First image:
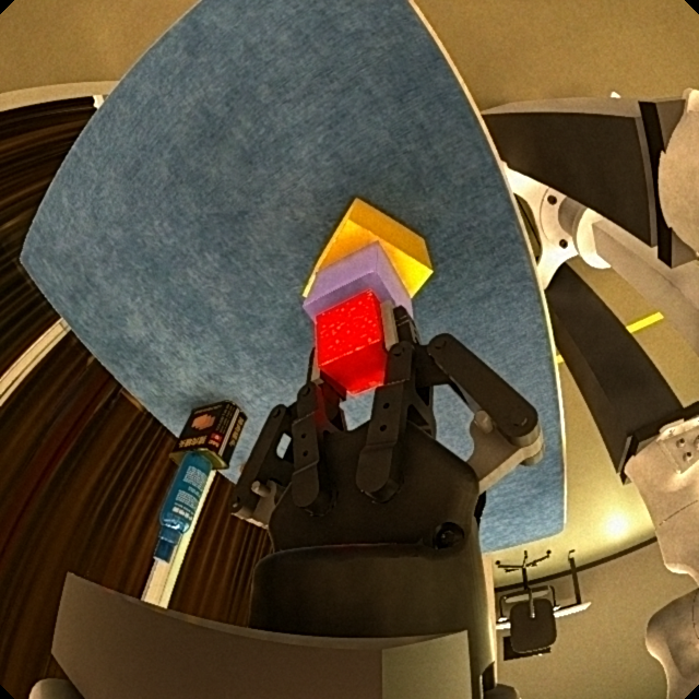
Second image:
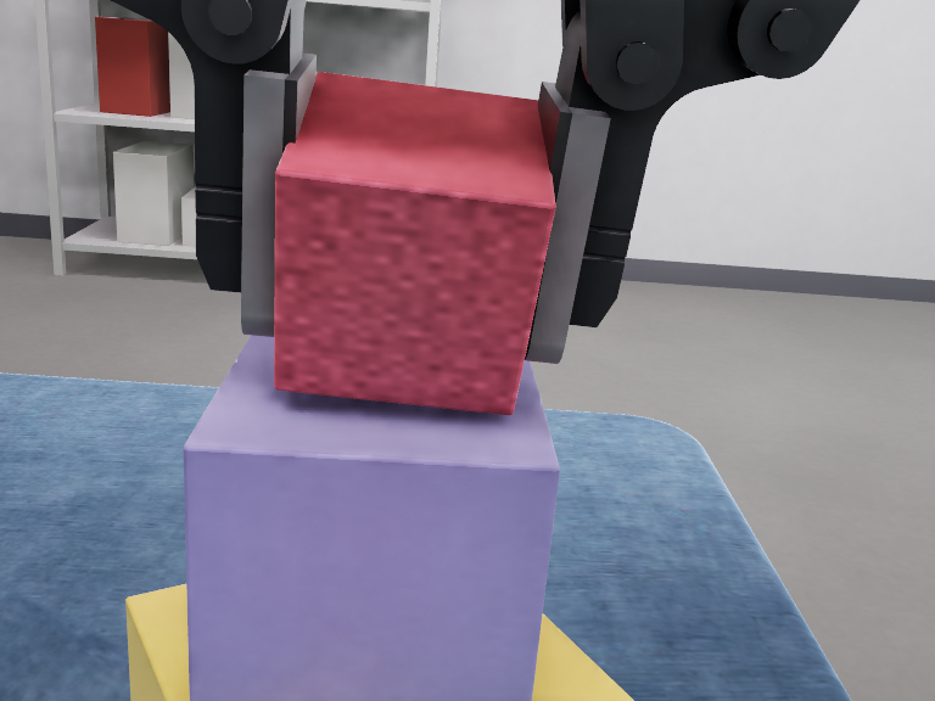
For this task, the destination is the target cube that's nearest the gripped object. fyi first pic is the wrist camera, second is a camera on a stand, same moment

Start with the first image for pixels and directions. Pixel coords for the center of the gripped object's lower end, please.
(357, 320)
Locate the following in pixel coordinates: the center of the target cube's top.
(359, 321)
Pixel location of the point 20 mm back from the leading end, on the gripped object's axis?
(361, 348)
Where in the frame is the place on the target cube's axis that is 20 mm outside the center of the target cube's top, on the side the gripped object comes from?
(356, 341)
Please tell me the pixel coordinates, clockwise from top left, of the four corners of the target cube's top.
(301, 306), (376, 268), (415, 336), (345, 364)
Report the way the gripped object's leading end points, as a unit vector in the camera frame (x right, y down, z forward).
[-0.09, -0.78, 0.62]
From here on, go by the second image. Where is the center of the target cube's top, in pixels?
(383, 387)
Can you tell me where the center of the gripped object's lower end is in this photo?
(403, 334)
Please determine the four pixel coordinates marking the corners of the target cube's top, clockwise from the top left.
(252, 327), (528, 345), (562, 468), (179, 446)
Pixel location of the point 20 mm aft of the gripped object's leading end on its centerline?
(414, 224)
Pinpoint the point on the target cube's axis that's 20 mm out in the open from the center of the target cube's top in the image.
(390, 263)
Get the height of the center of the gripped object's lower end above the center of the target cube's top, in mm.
7.3
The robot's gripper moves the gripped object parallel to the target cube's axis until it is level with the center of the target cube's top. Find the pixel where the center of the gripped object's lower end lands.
(400, 377)
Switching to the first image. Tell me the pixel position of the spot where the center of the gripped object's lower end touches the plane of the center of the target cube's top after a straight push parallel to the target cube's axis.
(358, 313)
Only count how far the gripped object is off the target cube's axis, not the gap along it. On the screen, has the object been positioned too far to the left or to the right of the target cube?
It has been positioned too far to the left.
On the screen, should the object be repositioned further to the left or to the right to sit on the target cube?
It should be repositioned further to the right.
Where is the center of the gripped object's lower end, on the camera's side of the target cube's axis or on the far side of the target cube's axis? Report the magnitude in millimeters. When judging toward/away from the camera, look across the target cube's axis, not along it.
5.2 mm to the camera's side
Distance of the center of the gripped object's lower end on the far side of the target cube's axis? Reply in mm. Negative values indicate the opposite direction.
-5.2
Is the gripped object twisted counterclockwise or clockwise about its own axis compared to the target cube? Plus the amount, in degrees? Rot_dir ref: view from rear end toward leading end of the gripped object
1° clockwise
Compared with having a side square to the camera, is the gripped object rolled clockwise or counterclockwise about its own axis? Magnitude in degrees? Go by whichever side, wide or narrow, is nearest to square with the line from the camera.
23° counterclockwise
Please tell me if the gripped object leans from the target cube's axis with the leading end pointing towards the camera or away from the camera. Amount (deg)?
12° towards
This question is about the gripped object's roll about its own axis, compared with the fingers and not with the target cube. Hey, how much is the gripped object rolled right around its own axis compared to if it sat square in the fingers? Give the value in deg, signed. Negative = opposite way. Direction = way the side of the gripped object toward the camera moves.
2
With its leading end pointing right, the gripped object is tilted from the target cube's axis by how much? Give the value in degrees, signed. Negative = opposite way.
-12
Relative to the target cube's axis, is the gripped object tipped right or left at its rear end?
Right
